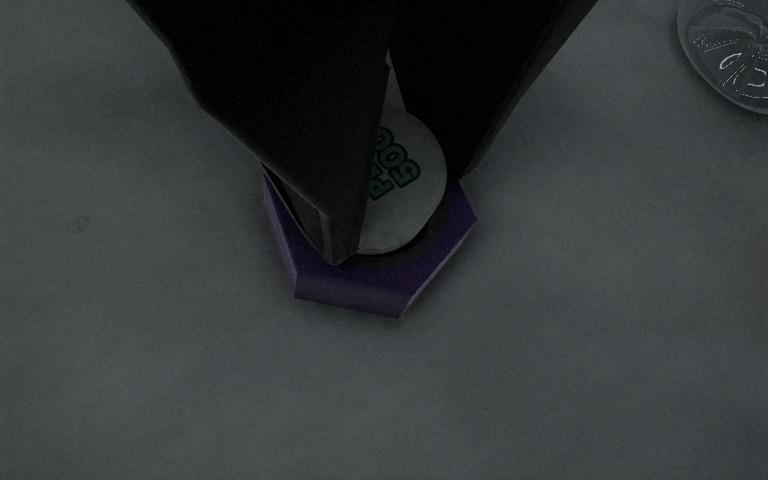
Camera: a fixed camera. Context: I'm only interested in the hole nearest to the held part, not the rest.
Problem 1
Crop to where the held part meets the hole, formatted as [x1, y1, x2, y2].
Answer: [230, 90, 510, 370]
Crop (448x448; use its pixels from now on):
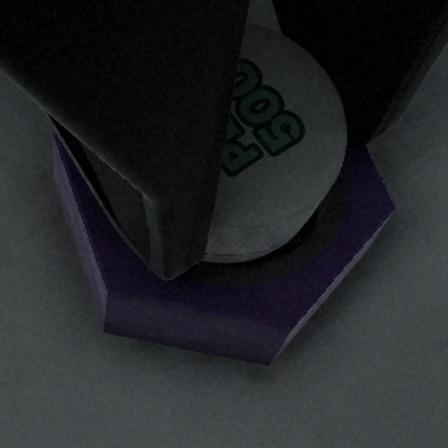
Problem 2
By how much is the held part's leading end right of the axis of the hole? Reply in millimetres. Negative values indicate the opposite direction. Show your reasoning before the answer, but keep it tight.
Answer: Leading end at [217, 162], hole at [227, 169]
Gap along the axis ≈ 3.7 mm
Pushed straight in, it lands at [214, 174]
Its miss has a component of 11.0 px left
Scale that way ≈ 6.87 px/mm
Offset = 11.0 / 6.87 = 1.6 mm
So: -1.6
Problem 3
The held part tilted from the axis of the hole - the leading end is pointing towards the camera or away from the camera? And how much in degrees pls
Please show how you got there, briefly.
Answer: If it were straight, the held part would be seen about 29° from end-on
It's seen about 26° from end-on
Its rear end leans 29 - 26 = 3° towards the camera, so its leading end points away from the camera
So: Away, 3°
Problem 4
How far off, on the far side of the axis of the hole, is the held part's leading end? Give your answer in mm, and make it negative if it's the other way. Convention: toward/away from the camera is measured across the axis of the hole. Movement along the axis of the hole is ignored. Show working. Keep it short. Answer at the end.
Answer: Leading end at [217, 162], hole at [227, 169]
Gap along the axis ≈ 3.7 mm
Pushed straight in, it lands at [214, 174]
Its miss has a component of 8.7 px towards the camera
Scale that way ≈ 6.01 px/mm
Offset = 8.7 / 6.01 = 1.4 mm
So: -1.4
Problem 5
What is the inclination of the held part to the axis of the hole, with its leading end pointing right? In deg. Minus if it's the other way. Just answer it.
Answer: -5
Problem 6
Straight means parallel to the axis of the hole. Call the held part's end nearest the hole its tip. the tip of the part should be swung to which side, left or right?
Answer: right
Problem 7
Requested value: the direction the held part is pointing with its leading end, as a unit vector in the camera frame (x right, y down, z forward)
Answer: [-0.22, 0.32, 0.92]
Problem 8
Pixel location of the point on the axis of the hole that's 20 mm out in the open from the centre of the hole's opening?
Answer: [249, 95]
